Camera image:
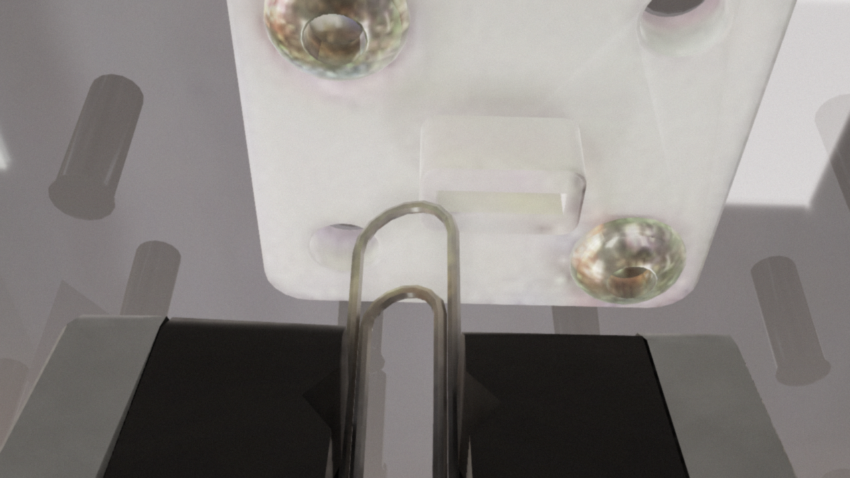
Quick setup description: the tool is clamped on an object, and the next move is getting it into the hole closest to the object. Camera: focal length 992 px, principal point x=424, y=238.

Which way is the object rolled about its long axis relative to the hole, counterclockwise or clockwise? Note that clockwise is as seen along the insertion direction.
Counterclockwise

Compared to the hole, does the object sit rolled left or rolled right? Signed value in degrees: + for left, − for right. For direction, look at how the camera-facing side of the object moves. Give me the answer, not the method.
20

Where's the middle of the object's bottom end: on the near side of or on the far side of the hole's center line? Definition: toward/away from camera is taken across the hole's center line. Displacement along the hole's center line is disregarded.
Near side
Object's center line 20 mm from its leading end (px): x=398, y=454

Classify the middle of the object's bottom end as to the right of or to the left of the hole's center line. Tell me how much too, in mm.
Left, 6.9 mm
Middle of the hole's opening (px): x=501, y=204
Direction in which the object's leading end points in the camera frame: [0.01, -0.74, 0.67]

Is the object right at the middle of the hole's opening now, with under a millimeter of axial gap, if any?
No
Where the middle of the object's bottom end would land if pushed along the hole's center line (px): x=407, y=167
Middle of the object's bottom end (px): x=406, y=203
